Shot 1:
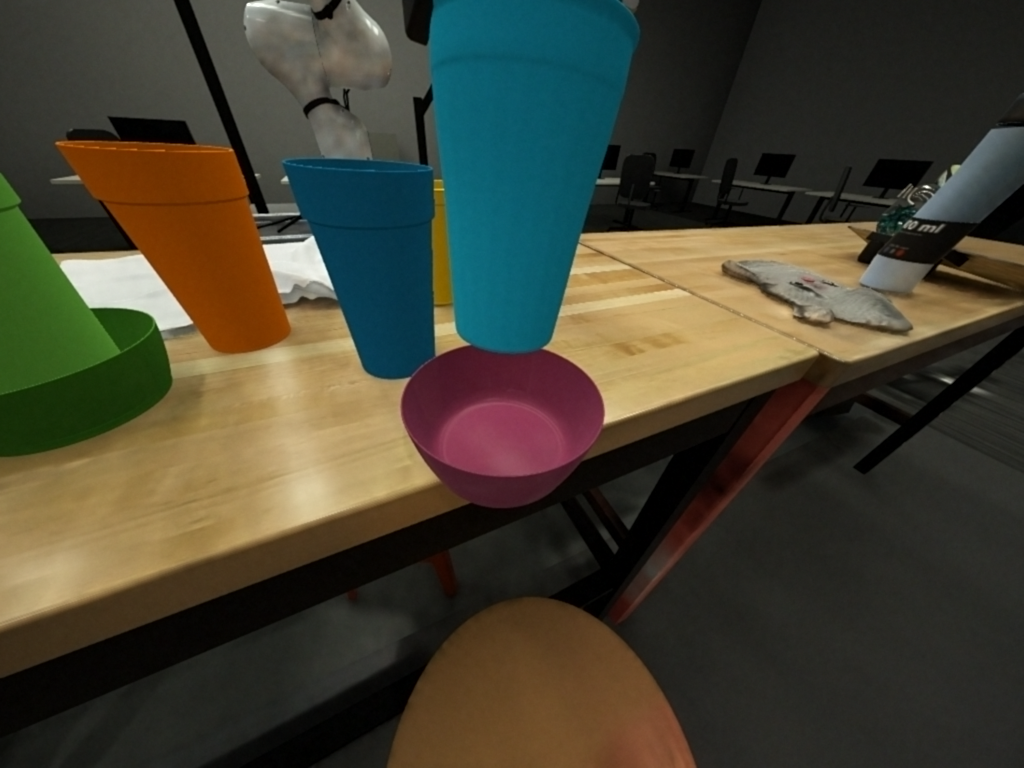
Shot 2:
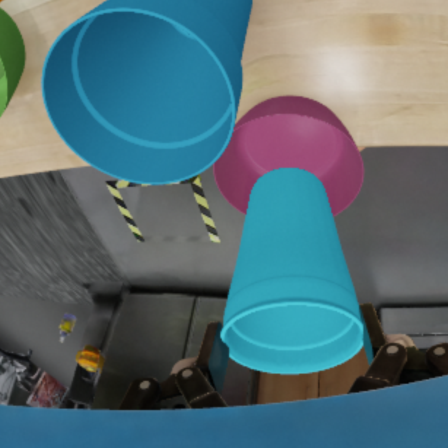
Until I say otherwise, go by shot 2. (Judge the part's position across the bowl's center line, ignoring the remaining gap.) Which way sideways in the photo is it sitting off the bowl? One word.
right
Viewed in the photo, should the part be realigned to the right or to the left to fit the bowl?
Left
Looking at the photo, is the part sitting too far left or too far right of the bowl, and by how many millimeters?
Too far right, 1.3 mm
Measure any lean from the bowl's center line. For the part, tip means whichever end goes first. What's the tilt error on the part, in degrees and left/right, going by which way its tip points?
3.6° left
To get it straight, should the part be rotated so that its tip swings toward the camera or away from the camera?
Toward the camera
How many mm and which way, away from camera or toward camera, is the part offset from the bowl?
11.5 mm toward the camera.
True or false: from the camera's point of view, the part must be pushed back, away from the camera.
True
